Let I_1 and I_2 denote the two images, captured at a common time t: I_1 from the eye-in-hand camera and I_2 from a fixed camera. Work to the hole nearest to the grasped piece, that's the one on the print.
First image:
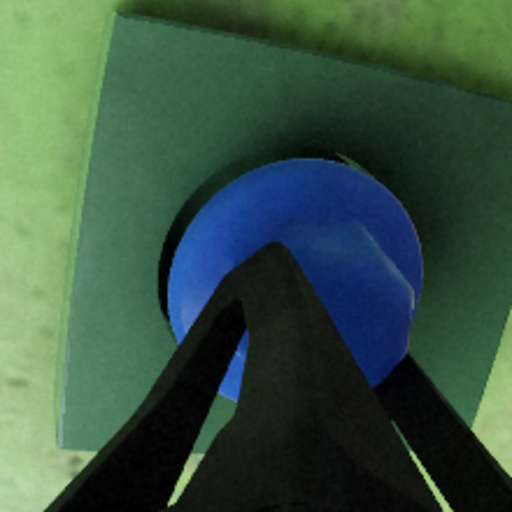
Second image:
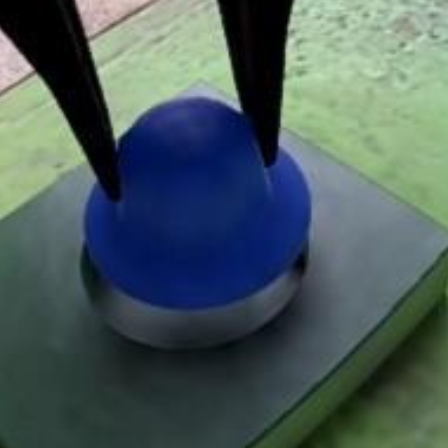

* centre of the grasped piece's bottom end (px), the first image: [298, 288]
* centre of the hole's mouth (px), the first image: [287, 274]
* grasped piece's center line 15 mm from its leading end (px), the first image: [323, 315]
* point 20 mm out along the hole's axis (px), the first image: [318, 308]
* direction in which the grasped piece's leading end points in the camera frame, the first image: [-0.35, -0.31, 0.88]
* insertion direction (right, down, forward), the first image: [-0.36, -0.32, 0.87]
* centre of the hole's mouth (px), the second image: [193, 247]
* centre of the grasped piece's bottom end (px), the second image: [197, 213]
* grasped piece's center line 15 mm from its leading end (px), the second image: [190, 169]
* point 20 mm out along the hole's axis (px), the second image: [183, 195]
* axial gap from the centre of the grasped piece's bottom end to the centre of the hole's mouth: 12.8 mm
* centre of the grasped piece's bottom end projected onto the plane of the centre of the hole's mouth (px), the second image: [202, 245]
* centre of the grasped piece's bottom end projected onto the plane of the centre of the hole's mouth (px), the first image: [280, 267]

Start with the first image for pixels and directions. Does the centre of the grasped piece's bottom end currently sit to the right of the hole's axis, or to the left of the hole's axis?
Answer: left

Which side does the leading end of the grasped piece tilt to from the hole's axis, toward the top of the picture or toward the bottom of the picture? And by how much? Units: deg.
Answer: 1 deg down
